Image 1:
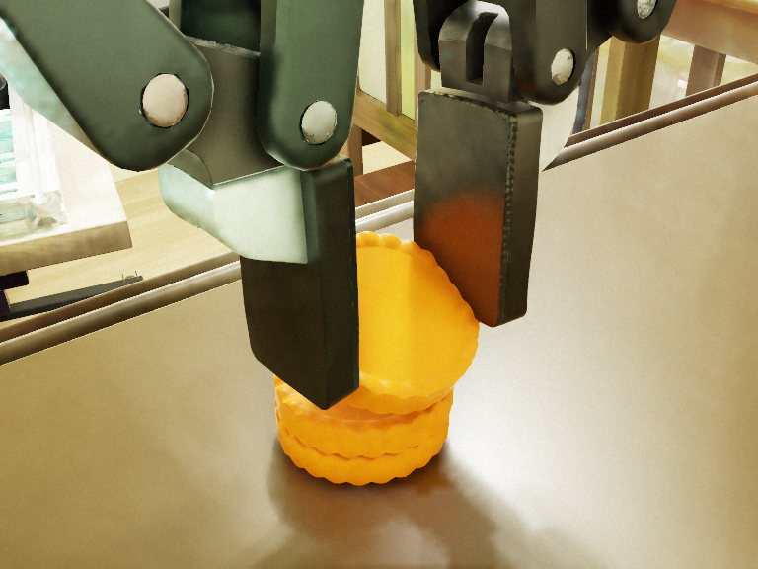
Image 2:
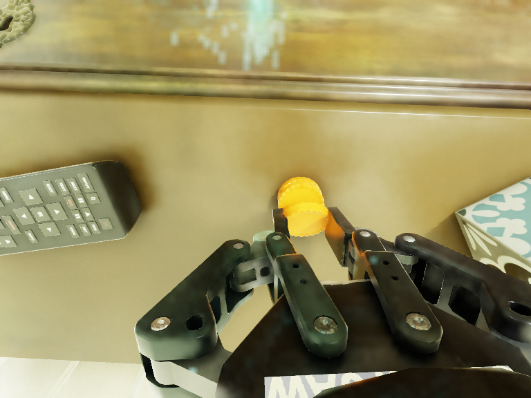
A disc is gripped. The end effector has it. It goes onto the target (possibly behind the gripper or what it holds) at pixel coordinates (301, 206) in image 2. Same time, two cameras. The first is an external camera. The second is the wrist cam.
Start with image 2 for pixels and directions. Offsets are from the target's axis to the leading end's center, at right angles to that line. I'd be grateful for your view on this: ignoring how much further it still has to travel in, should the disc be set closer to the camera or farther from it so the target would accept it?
closer
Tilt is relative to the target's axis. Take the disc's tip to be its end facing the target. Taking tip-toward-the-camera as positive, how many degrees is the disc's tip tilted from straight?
29 degrees
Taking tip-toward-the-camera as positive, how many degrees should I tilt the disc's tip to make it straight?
-29 degrees
